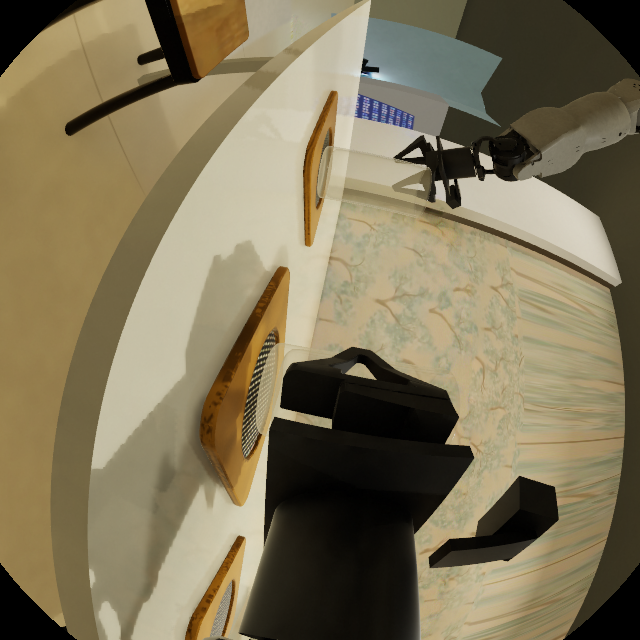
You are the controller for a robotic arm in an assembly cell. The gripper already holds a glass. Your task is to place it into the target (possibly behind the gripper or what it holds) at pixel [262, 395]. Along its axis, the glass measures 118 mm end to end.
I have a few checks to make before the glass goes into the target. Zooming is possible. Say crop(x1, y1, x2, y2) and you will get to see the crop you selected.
crop(70, 210, 350, 490)
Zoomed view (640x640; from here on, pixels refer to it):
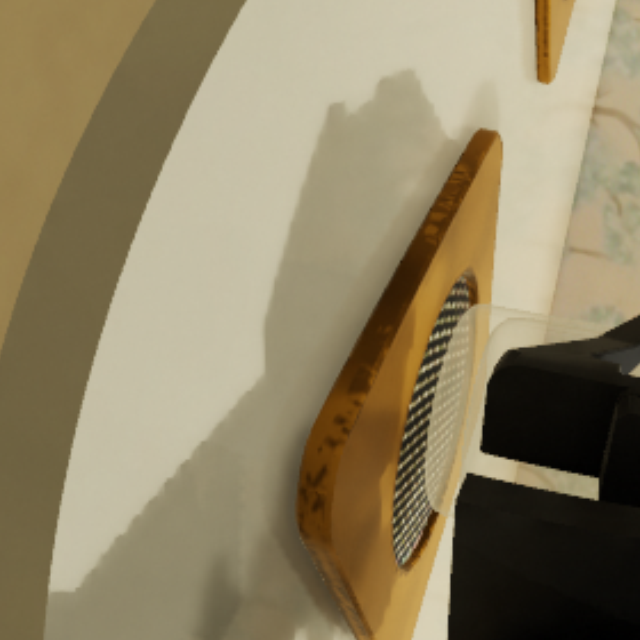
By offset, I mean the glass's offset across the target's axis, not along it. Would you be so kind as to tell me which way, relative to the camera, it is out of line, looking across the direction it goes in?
Toward the camera
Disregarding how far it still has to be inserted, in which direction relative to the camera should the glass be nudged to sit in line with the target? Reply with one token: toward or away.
away
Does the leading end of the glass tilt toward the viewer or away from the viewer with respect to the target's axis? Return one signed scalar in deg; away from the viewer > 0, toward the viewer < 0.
1
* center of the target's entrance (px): (441, 423)
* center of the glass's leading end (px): (451, 407)
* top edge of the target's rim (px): (474, 278)
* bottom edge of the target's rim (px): (411, 567)
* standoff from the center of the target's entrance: 5.4 mm
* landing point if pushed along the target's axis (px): (433, 402)
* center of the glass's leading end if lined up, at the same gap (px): (457, 427)
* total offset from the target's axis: 20.4 mm
